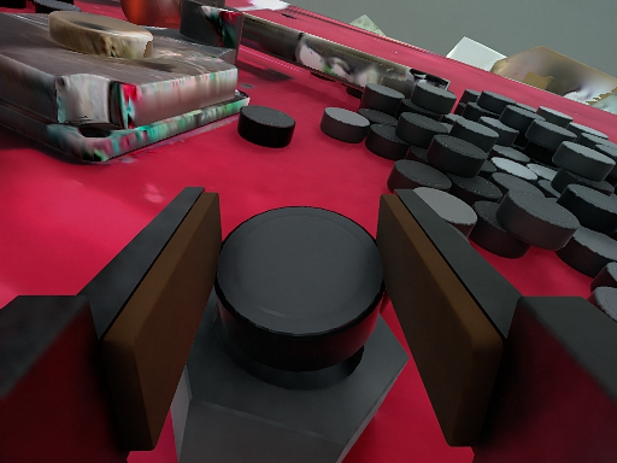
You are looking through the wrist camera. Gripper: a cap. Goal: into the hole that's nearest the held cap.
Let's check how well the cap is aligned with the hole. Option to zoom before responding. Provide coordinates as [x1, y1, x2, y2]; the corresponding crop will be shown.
[190, 203, 450, 463]
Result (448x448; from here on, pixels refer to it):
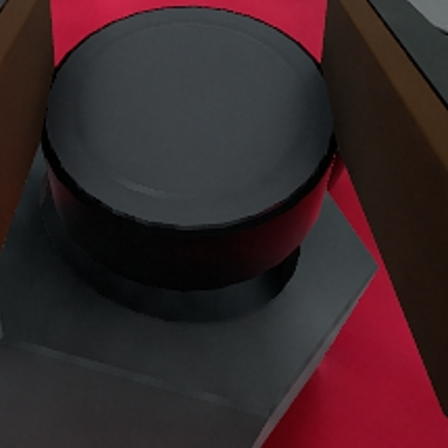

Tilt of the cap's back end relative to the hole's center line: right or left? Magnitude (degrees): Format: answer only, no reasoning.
10° left

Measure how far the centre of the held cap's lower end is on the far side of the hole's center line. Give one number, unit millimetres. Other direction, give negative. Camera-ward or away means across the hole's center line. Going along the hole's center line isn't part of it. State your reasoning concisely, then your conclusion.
Bottom at (189, 171), hole at (174, 205)
Gap along the axis ≈ 6.2 mm
Pushed straight in, it lands at (177, 204)
Its miss has a component of 1.8 px away from the camera
Scale that way ≈ 5.34 px/mm
Offset = 1.8 / 5.34 = 0.3 mm
So: 0.3

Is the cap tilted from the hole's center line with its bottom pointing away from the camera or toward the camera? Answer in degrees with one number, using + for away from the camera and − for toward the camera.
14
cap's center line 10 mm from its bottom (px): (190, 122)
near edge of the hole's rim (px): (137, 313)
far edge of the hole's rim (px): (201, 127)
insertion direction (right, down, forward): [-0.26, 0.81, 0.53]
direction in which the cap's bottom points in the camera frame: [-0.03, 0.71, 0.70]
